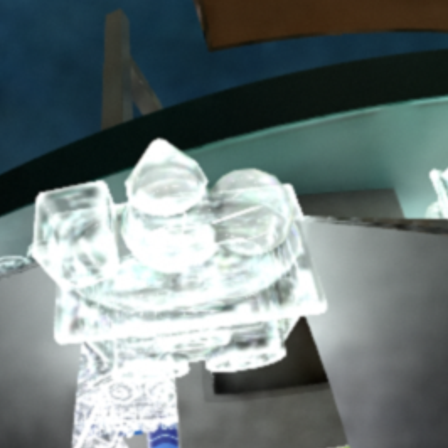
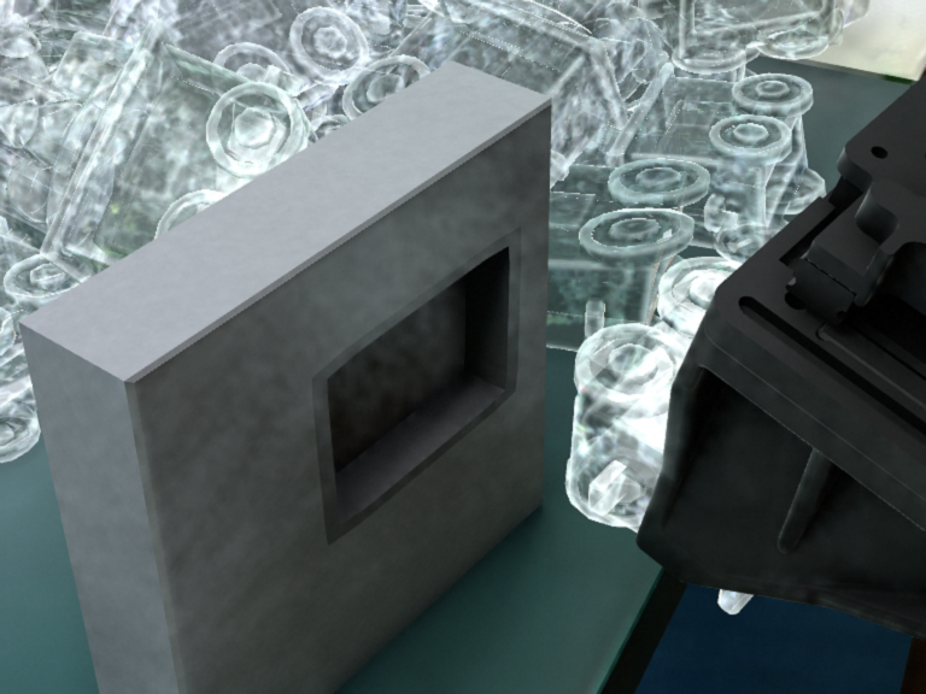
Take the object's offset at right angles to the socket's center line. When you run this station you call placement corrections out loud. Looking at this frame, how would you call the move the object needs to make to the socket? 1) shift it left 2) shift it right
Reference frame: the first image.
2
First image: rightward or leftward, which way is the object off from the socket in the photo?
leftward
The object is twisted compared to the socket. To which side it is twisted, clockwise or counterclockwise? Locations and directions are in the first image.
Counterclockwise
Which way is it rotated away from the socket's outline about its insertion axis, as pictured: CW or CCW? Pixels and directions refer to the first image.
CCW
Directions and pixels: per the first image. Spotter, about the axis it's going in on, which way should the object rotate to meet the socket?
Clockwise
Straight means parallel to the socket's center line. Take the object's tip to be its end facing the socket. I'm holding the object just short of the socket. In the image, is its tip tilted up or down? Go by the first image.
Down
